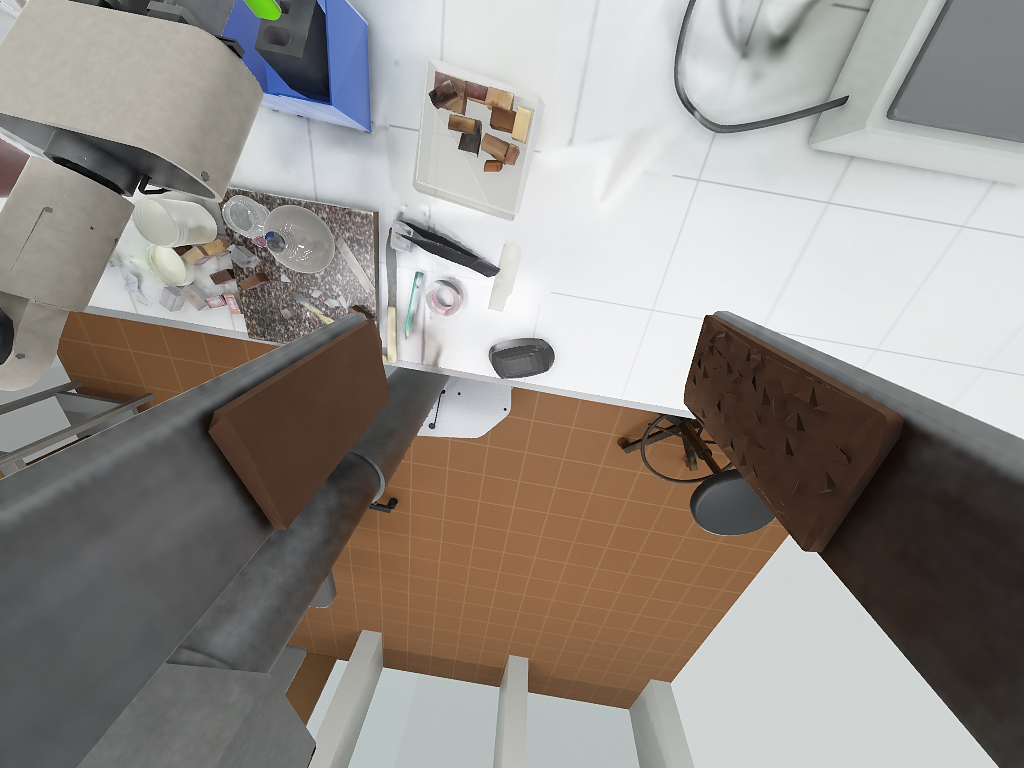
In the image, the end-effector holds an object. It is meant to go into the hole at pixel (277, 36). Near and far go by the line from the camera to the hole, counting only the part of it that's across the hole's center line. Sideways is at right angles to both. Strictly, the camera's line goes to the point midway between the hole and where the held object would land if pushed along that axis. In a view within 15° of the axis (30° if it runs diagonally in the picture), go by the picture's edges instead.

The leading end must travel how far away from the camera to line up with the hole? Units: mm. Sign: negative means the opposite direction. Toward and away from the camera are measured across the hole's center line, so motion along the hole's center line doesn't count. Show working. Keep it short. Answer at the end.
Leading end at (269, 12), hole at (277, 36)
Gap along the axis ≈ 21.5 mm
Pushed straight in, it lands at (289, 38)
Its miss has a component of 10.6 px nearer to the camera
Scale that way ≈ 1.0 px/mm
Offset = 10.6 / 1.0 = 10.6 mm
=> +10.6
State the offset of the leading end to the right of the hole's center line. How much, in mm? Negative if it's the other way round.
+7.2
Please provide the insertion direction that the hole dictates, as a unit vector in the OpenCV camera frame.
[0.12, -0.02, 0.99]
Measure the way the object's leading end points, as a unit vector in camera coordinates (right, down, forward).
[0.11, -0.02, 0.99]
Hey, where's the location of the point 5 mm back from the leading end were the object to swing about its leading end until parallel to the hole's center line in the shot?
(264, 6)
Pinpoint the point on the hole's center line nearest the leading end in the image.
(256, 10)
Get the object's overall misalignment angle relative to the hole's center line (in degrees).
0°
